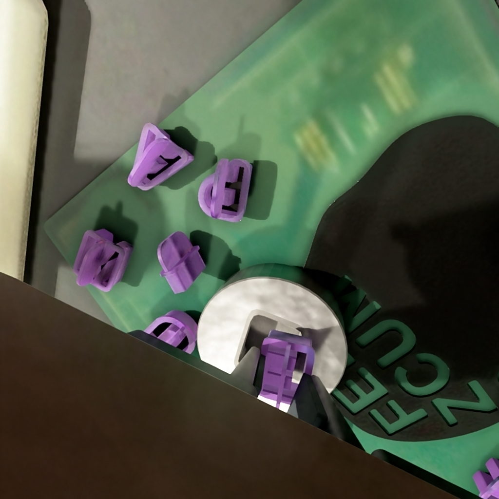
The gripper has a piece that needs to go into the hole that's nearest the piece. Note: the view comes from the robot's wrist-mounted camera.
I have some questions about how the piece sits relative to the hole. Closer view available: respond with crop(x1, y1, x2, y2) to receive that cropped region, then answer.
crop(180, 270, 380, 470)
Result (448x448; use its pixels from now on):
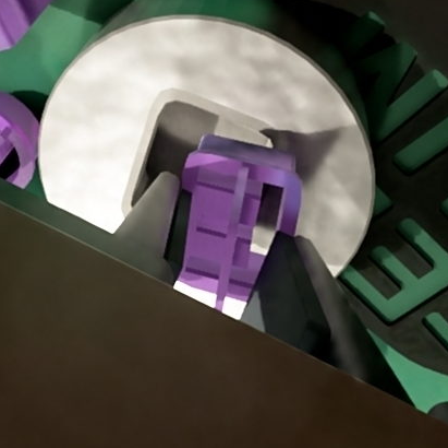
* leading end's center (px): (239, 198)
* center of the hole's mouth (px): (197, 177)
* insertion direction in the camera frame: [0.21, -0.25, 0.94]
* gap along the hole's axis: 3 mm
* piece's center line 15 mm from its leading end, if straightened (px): (231, 247)
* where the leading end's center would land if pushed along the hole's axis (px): (241, 188)

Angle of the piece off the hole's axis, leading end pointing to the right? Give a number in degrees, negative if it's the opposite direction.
0.9

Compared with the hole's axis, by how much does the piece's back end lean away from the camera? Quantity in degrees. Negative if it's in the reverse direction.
-4.3

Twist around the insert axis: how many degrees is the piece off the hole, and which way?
10.9°, counterclockwise

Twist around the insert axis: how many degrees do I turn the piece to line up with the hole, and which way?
10.9°, clockwise

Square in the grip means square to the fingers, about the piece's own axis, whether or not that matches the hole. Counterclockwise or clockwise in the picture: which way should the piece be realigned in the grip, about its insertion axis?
clockwise

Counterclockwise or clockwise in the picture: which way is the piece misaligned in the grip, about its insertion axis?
counterclockwise

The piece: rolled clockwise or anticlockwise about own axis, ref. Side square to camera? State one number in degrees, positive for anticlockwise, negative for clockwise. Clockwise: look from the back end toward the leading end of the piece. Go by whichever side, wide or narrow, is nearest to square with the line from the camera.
0.9
